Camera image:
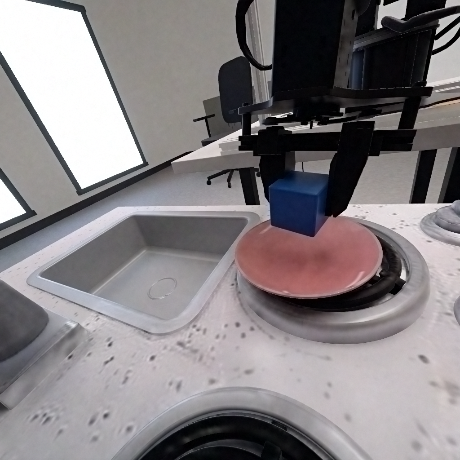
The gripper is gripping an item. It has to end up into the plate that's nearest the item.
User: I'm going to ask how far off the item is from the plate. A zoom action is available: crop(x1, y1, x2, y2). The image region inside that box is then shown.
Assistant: crop(190, 110, 450, 370)
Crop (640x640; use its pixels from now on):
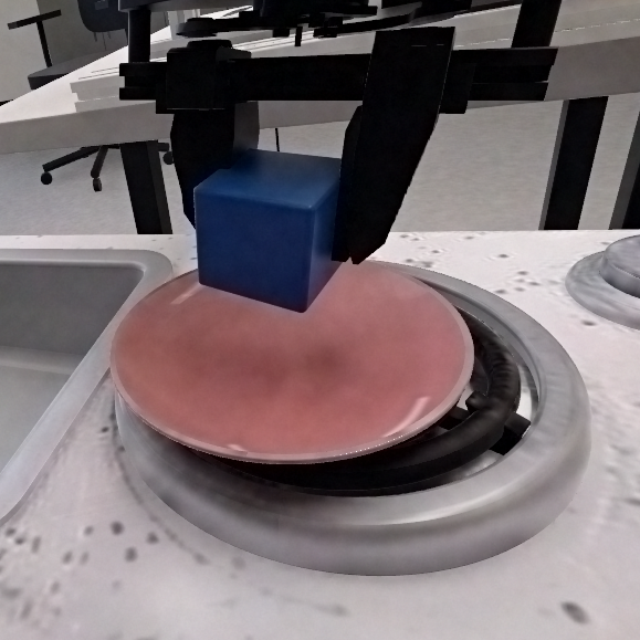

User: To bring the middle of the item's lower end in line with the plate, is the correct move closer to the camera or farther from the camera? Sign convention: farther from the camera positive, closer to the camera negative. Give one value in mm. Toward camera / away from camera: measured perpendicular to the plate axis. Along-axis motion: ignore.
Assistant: -0.9

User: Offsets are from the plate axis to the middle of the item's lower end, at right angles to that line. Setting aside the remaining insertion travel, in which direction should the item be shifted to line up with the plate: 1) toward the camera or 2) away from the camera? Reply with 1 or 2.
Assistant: 1

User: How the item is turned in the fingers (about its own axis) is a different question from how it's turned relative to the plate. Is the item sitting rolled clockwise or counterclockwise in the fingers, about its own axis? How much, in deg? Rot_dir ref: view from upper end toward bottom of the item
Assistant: 8° clockwise

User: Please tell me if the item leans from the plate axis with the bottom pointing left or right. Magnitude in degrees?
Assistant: 5° left

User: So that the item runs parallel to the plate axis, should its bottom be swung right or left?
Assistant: Right

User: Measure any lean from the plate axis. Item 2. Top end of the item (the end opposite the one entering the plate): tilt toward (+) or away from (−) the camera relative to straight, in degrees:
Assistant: 4°

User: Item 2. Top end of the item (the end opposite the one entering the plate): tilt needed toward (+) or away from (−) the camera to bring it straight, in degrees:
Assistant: -4°

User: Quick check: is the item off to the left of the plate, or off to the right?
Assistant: It's off to the right.

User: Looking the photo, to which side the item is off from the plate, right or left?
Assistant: Right
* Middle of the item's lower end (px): (271, 272)
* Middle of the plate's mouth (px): (272, 330)
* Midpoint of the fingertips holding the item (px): (282, 244)
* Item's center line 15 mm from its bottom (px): (273, 224)
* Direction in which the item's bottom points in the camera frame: [0.15, 0.82, 0.56]
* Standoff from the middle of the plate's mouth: 19.1 mm
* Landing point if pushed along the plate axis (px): (275, 328)
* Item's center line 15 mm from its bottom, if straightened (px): (267, 223)
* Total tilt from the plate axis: 6°
